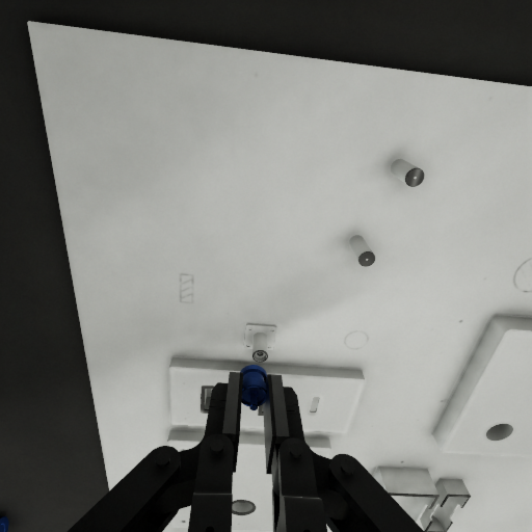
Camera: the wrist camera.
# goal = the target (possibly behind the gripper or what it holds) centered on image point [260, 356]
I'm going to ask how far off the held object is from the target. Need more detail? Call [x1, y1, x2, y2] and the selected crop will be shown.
[220, 320, 330, 430]
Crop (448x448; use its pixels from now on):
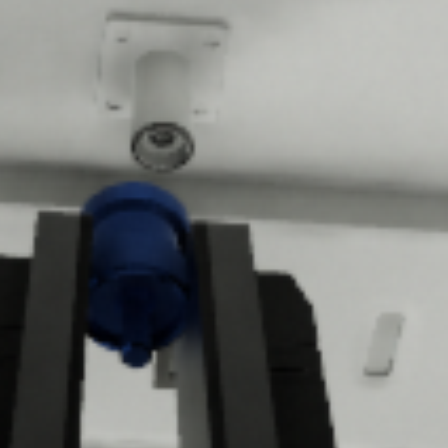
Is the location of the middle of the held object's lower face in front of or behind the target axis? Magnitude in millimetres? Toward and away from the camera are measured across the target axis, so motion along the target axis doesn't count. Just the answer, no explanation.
Behind, 3.2 mm
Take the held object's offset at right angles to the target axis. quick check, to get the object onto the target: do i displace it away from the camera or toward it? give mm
toward the camera, 3.2 mm
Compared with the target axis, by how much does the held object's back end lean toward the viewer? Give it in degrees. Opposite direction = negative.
7
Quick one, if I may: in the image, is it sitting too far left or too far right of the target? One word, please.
left
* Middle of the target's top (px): (162, 149)
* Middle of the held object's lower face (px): (133, 226)
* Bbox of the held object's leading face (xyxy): [75, 179, 190, 272]
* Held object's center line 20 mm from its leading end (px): (133, 342)
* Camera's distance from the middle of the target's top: 19.4 cm
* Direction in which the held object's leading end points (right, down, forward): [-0.04, -0.36, 0.93]
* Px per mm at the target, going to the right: 7.6
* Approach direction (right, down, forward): [-0.02, -0.48, 0.88]
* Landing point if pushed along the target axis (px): (134, 167)
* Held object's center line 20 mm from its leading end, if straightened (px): (131, 358)
